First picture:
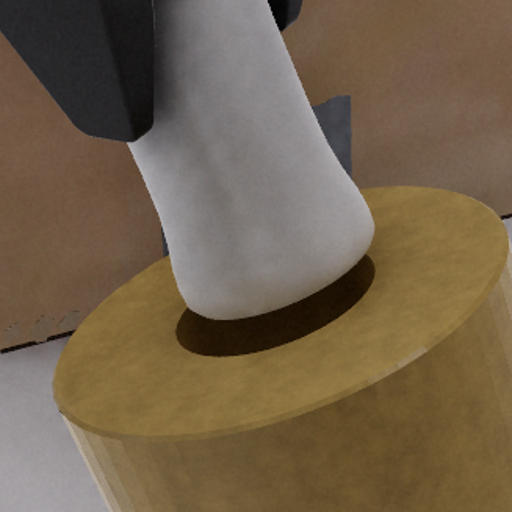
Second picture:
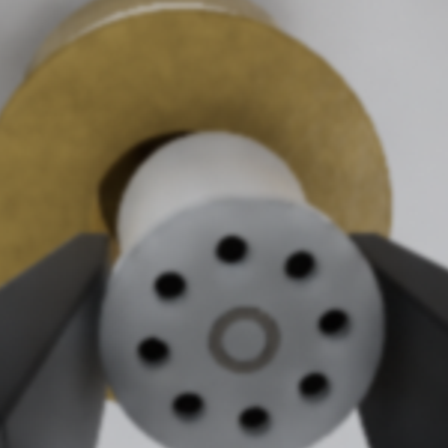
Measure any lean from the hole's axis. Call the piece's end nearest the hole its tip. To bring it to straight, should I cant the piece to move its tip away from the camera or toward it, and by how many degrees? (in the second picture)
Tip toward the camera, 3°
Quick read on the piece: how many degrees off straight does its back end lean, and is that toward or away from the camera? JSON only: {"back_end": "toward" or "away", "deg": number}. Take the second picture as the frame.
{"back_end": "toward", "deg": 3}
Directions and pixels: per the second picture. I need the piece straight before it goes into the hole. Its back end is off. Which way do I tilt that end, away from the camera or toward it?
Away from the camera.
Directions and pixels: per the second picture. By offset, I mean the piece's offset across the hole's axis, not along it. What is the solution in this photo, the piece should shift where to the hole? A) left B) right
A
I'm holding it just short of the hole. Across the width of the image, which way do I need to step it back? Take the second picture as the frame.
To the left.
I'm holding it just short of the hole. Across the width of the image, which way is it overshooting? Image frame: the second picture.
To the right.
